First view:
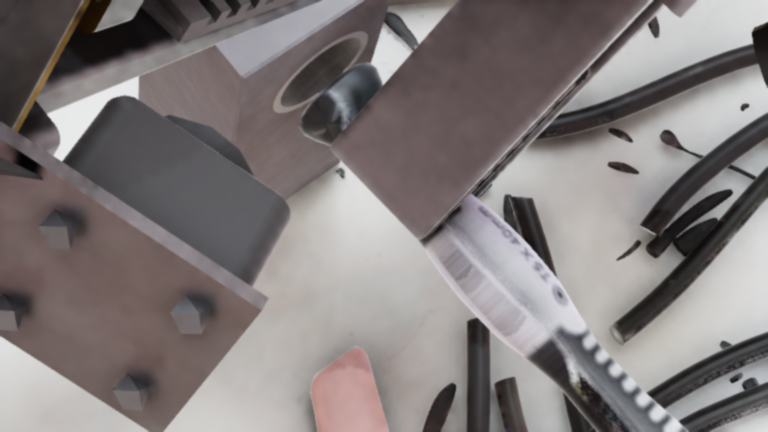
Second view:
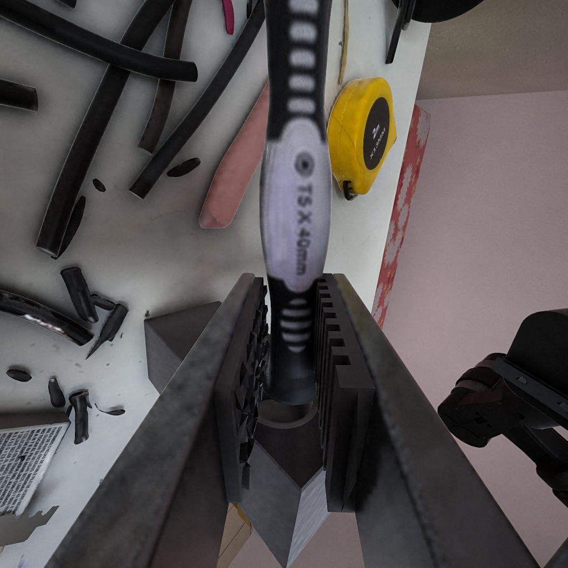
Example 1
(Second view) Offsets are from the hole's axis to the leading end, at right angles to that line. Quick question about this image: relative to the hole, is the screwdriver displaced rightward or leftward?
It's displaced rightward.
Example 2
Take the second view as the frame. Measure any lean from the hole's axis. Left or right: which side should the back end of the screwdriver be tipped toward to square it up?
Right
